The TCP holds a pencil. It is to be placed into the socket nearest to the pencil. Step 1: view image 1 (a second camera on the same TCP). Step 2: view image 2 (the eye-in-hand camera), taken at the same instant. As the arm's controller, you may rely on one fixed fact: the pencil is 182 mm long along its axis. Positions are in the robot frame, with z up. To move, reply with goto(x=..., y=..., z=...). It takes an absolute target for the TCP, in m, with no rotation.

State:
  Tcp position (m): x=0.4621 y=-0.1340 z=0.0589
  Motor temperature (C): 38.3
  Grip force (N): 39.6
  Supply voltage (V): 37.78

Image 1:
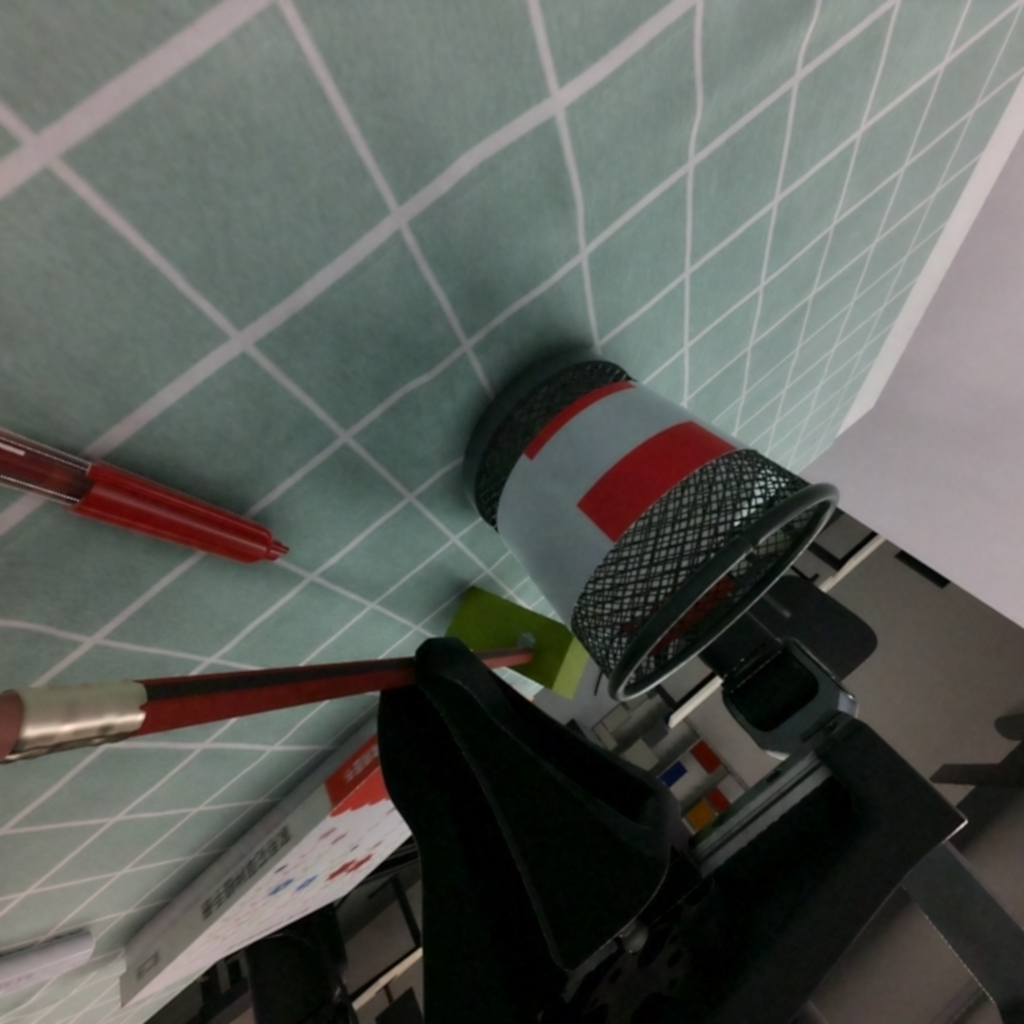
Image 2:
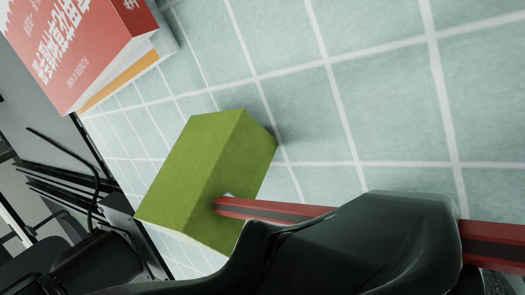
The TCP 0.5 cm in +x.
goto(x=0.4671, y=-0.1340, z=0.0589)
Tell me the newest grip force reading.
39.6 N
